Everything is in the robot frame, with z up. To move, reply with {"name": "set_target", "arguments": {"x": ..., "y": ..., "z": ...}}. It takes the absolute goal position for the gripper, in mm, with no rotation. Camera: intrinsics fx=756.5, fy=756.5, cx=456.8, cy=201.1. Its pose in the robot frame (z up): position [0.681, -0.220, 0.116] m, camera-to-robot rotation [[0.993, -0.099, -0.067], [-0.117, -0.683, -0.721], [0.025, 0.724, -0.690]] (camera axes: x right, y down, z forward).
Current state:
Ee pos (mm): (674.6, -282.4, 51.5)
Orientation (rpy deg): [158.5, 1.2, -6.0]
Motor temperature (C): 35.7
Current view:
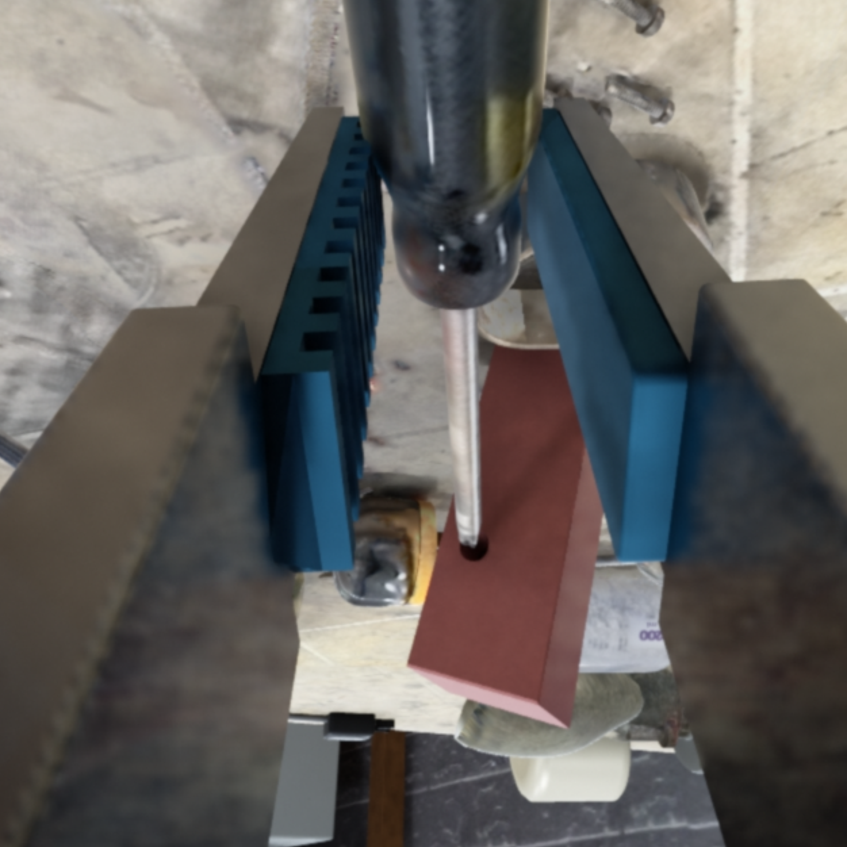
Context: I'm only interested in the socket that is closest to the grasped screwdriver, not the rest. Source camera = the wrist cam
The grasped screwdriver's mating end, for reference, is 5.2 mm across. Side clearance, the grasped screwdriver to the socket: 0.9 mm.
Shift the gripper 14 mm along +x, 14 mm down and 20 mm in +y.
{"name": "set_target", "arguments": {"x": 688.6, "y": -262.4, "z": 37.5}}
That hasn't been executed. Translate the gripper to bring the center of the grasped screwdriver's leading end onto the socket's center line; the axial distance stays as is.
{"name": "set_target", "arguments": {"x": 674.9, "y": -282.3, "z": 51.2}}
